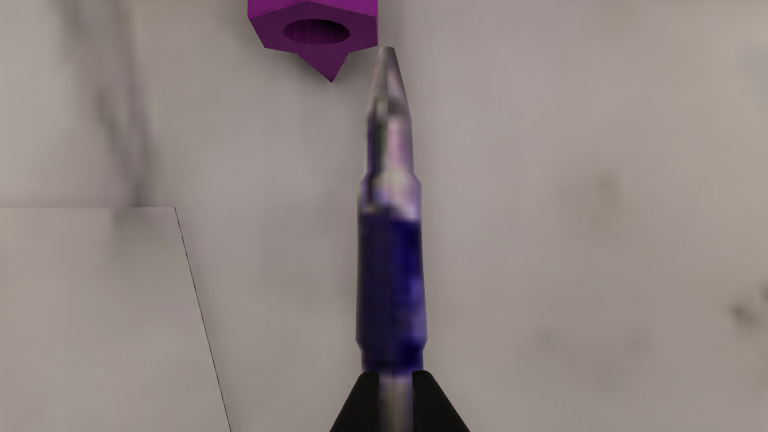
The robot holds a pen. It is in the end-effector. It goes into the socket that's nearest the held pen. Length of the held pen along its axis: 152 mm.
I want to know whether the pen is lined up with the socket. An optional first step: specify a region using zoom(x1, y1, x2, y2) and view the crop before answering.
zoom(190, 0, 560, 370)
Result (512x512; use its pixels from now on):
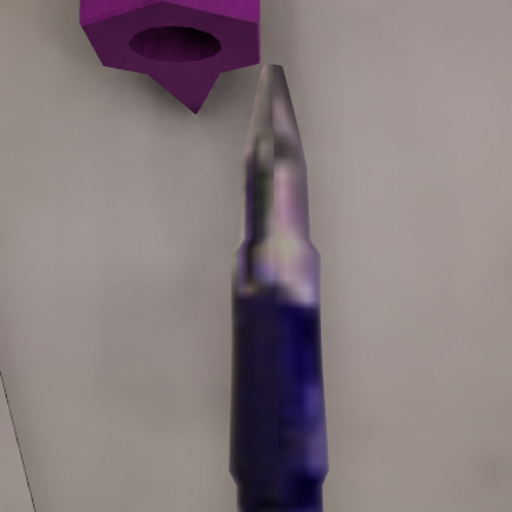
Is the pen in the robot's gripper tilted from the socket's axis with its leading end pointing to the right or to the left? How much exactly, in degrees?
Left, 1 deg
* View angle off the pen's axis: 69 deg
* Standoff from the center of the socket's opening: 5.5 mm
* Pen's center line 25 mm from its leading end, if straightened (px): (274, 246)
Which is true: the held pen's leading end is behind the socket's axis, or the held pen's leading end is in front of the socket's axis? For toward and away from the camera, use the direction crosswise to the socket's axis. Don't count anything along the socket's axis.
In front
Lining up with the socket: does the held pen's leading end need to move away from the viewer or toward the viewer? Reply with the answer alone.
Away
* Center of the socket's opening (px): (175, 46)
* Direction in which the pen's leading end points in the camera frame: [-0.02, -1.00, 0.08]
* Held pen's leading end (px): (272, 67)
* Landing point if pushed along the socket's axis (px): (271, 28)
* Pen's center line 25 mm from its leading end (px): (276, 246)
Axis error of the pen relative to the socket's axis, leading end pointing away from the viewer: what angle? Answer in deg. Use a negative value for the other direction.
-1
